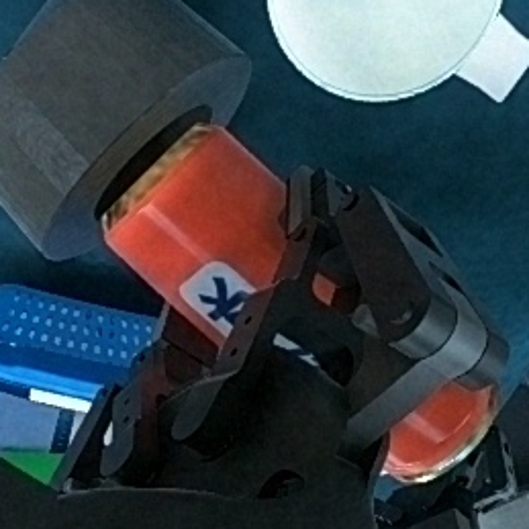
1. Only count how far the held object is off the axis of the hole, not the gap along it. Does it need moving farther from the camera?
Yes.

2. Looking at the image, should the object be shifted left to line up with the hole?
No

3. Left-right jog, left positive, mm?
-2.8 mm

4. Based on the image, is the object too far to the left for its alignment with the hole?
Yes

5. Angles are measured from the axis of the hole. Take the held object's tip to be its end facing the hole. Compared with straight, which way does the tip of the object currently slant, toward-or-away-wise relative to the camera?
Toward the camera
